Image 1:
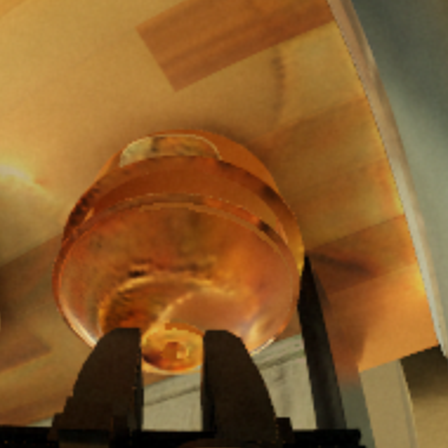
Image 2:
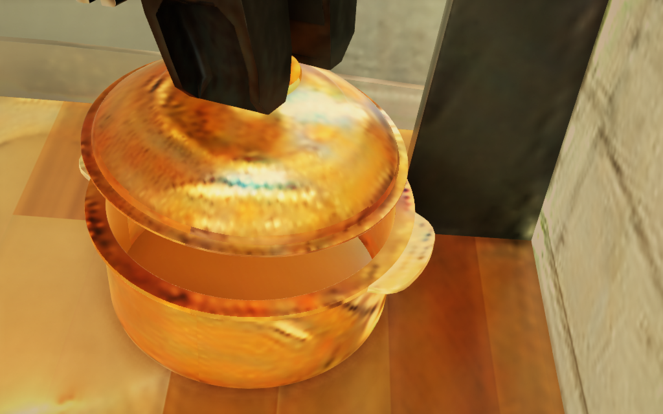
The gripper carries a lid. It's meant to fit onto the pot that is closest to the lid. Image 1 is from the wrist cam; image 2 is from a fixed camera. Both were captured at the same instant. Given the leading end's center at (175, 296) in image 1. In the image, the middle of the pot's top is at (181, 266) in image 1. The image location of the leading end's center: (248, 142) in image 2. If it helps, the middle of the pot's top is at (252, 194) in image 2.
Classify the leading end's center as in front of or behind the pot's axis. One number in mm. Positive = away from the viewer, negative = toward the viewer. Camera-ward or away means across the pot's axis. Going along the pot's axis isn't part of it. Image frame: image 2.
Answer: -0.7

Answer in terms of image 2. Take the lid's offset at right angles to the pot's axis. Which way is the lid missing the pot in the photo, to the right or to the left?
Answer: It's missing it to the left.

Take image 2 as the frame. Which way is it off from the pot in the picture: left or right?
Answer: Left

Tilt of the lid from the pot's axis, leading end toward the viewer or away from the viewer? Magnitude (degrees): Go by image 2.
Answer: Away, 0.8 degrees
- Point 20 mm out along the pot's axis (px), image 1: (179, 302)
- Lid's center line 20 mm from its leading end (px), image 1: (174, 342)
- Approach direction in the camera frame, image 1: [0.04, -0.71, 0.70]
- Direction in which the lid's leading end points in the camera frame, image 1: [0.01, -0.75, 0.66]
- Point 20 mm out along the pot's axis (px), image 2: (254, 135)
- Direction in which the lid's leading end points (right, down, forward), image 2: [-0.15, 0.74, 0.66]
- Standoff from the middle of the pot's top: 18.1 mm
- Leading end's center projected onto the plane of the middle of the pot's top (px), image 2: (247, 195)
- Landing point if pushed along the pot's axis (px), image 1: (177, 264)

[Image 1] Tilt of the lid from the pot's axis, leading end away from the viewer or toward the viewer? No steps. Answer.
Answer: Toward

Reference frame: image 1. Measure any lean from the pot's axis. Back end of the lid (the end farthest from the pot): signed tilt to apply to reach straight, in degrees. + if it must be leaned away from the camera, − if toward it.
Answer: -3.7°
